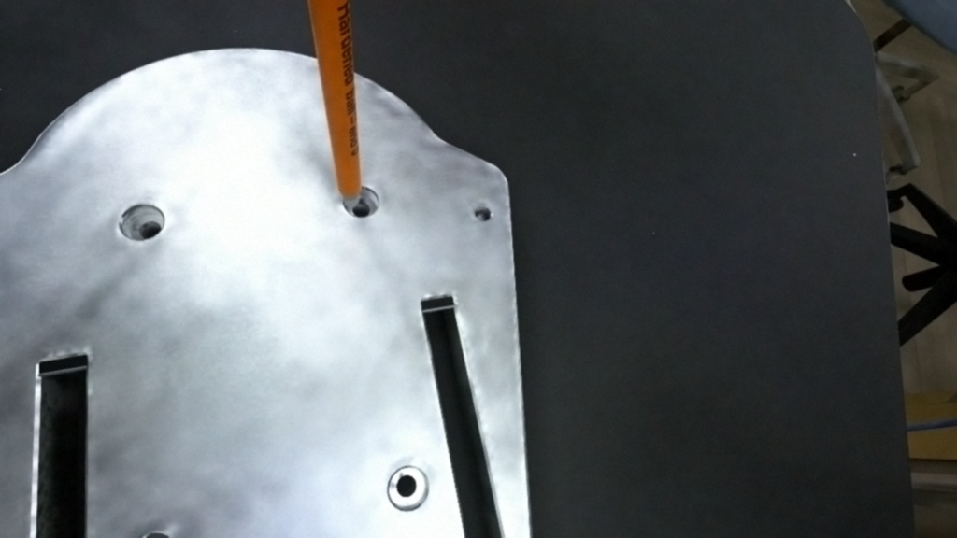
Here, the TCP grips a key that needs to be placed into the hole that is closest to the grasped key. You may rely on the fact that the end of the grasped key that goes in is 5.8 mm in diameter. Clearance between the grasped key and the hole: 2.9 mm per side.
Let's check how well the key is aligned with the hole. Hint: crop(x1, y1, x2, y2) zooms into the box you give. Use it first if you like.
crop(270, 140, 380, 250)
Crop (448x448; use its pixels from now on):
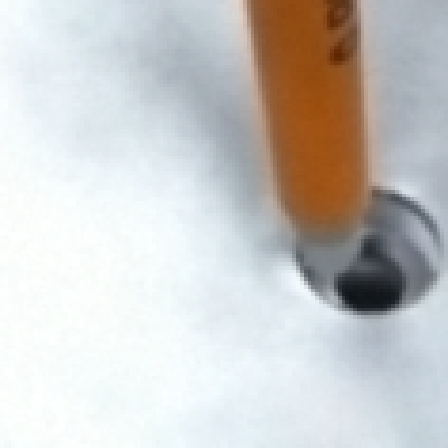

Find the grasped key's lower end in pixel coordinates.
(330,255)

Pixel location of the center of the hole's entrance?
(370,250)

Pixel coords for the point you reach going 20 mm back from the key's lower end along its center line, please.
(317,134)

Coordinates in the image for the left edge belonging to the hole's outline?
(301,250)

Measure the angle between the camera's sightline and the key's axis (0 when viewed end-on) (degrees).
28.1

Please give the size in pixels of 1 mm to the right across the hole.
11.3

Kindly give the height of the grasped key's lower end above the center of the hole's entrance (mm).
5.4

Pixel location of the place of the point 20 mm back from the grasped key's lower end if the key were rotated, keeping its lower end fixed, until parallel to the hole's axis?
(325,139)

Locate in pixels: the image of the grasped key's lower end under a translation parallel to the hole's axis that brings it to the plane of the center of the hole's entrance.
(331,282)

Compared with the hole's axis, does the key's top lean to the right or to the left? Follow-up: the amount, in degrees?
1.7° left

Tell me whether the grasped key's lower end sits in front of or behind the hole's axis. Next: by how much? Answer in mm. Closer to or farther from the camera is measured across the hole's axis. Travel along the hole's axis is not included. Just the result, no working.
3.2 mm in front

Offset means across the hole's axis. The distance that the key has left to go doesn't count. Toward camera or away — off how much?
3.2 mm toward the camera.
